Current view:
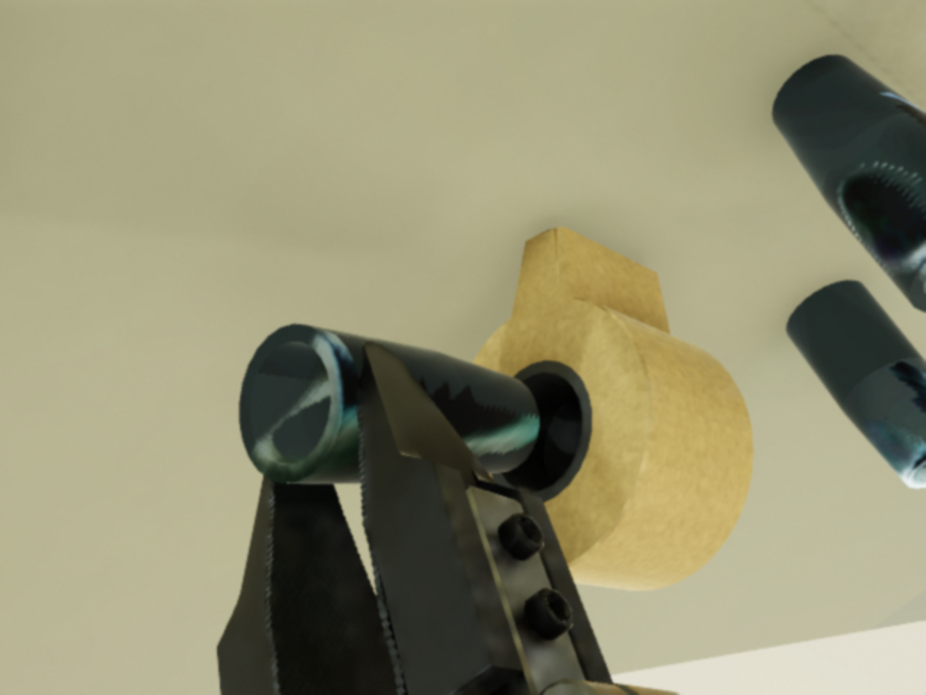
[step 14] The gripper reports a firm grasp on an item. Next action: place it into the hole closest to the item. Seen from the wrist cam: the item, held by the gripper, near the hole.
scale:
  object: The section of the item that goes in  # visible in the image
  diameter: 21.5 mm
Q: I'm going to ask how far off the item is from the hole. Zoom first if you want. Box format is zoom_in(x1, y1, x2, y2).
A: zoom_in(210, 195, 710, 695)
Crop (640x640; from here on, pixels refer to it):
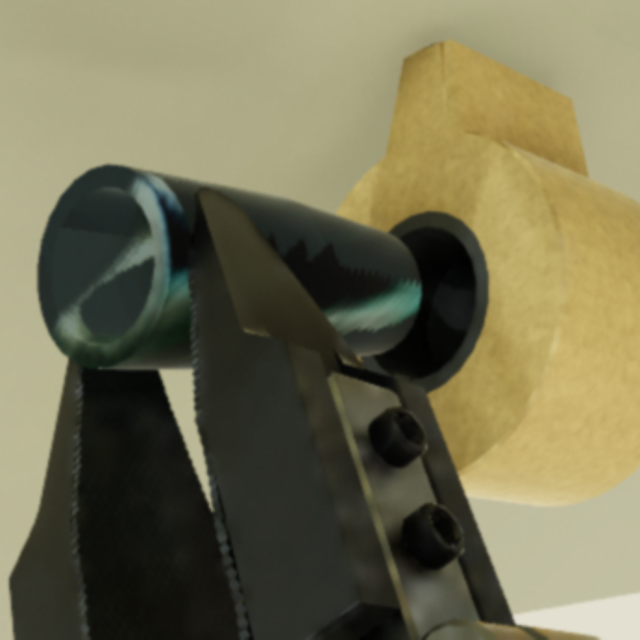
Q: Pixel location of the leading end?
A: (369, 292)
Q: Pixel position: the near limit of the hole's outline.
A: (472, 317)
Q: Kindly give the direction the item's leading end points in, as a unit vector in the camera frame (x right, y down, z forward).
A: [0.63, 0.12, 0.77]
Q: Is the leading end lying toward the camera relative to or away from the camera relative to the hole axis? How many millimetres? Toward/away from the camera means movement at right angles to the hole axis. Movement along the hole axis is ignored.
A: away, 2.4 mm
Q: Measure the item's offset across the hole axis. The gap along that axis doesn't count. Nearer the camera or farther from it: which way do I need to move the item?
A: Nearer the camera.
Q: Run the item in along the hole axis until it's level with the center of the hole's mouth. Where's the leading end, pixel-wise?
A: (405, 302)
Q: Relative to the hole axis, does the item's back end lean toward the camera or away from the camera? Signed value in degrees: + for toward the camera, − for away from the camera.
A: +11
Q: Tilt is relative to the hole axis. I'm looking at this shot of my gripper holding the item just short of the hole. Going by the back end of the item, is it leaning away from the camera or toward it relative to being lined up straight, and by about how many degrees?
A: Toward the camera, 11°
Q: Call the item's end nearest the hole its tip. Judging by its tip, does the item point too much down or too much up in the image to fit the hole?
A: up
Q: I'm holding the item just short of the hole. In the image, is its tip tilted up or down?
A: Up
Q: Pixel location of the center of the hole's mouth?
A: (417, 302)
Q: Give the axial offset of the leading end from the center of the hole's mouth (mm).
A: 7.8 mm
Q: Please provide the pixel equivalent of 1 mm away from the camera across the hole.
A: 4.6
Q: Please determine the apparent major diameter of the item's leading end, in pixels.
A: 128 px
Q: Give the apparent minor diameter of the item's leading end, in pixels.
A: 101 px
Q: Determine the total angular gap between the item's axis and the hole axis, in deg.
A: 13°
